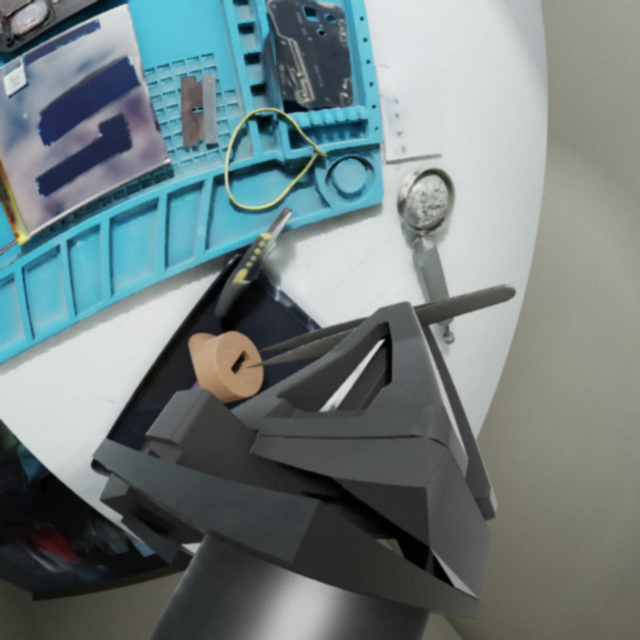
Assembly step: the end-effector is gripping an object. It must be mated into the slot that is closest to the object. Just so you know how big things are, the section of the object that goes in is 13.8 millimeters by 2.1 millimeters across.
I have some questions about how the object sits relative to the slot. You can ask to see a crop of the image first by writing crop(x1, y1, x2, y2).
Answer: crop(180, 280, 320, 420)
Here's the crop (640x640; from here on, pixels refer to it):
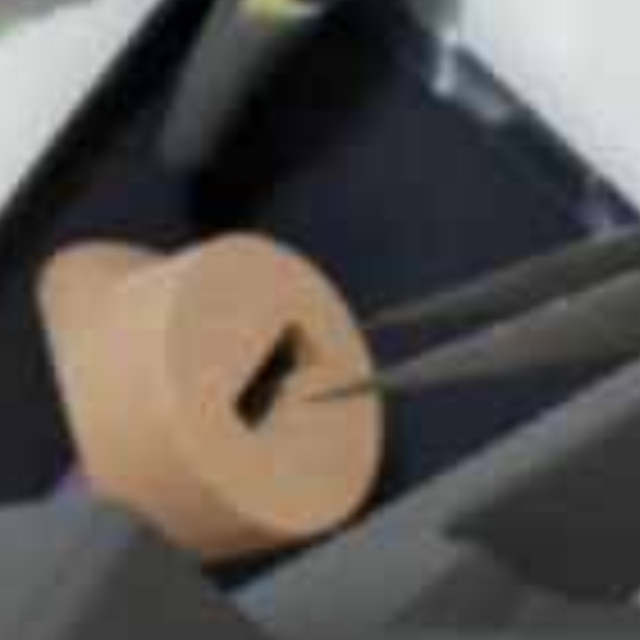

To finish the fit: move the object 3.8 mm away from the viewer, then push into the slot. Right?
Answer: Not yet. Tilt the object's tail end 4 degrees toward the top of the picture and 8 degrees away from the viewer, pivoting on its leading end. Roll it 3 degrees clockwise, as seen from its tail end. Then make that move, and slide it straight in.

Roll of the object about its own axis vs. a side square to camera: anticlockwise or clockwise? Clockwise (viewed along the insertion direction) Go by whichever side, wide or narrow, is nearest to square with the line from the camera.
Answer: anticlockwise

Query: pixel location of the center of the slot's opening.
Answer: [279, 382]

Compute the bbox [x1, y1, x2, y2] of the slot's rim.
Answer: [231, 317, 324, 450]

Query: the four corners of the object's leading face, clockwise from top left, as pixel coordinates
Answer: [353, 325], [356, 329], [304, 405], [300, 400]

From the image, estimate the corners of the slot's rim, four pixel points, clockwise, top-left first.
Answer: [293, 317], [324, 359], [265, 450], [231, 406]

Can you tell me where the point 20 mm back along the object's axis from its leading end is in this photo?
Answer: [446, 334]

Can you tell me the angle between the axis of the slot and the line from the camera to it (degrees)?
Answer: 49

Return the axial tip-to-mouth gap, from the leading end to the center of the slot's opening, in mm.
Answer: 12.0

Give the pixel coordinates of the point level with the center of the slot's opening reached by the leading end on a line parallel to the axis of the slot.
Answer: [260, 388]

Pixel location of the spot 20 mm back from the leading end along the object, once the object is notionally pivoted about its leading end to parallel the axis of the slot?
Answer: [457, 318]

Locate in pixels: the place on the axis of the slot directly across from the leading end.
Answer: [347, 358]

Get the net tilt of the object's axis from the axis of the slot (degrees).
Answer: 9
